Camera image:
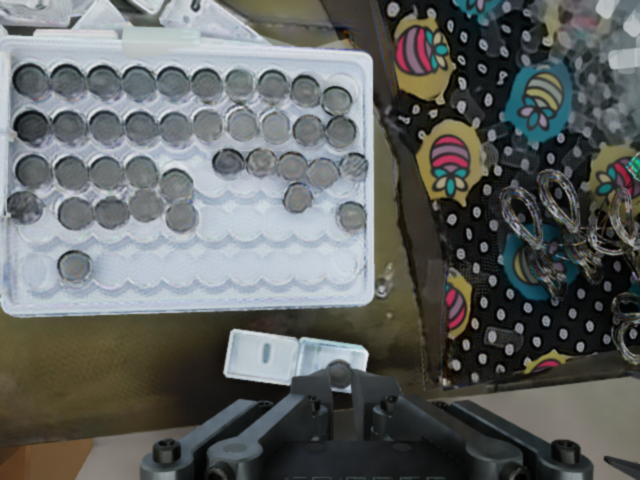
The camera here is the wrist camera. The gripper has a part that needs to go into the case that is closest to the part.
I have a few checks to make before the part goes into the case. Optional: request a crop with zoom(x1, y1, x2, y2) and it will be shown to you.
zoom(270, 320, 390, 440)
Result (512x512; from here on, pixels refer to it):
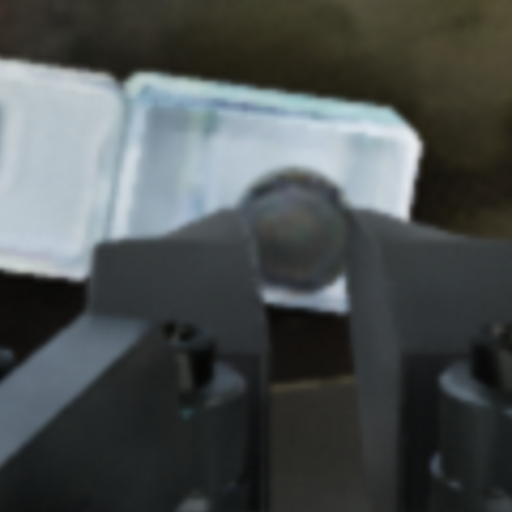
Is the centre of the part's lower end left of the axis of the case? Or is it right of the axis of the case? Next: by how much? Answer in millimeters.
right, 2.1 mm
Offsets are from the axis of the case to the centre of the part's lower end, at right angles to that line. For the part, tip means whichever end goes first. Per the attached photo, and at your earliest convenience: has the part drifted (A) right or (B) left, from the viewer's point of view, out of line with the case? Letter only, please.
A
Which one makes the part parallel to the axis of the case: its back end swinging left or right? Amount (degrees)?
right, 8°
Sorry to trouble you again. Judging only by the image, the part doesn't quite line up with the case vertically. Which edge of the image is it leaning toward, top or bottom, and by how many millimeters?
Bottom, 1.4 mm
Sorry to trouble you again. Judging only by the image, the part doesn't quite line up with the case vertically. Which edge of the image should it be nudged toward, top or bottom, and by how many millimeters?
Top, 1.4 mm
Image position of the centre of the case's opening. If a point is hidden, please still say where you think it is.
(264, 203)
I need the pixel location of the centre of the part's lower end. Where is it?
(292, 225)
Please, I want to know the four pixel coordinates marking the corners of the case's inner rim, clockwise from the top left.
(147, 102), (408, 139), (379, 304), (118, 269)
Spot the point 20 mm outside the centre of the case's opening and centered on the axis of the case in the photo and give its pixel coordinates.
(307, 260)
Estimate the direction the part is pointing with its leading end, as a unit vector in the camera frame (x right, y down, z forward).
[-0.02, -0.09, 1.00]
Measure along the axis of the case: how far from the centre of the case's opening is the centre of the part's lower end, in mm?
2.9 mm
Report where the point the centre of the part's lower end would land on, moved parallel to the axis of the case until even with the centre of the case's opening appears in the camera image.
(286, 217)
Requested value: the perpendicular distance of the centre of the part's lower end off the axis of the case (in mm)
2.5 mm
